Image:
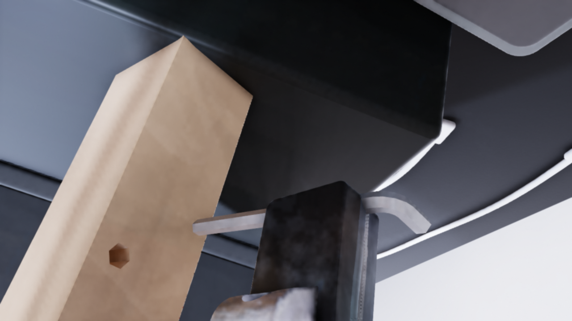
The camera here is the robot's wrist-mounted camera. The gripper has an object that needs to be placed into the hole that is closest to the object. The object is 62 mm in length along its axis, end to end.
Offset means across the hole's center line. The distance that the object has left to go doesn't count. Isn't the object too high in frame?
Yes

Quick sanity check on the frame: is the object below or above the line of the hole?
Above

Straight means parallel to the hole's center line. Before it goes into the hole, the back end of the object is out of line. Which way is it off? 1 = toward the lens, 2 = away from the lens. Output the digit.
2

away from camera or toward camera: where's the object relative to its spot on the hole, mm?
away from camera, 6 mm

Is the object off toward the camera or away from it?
away
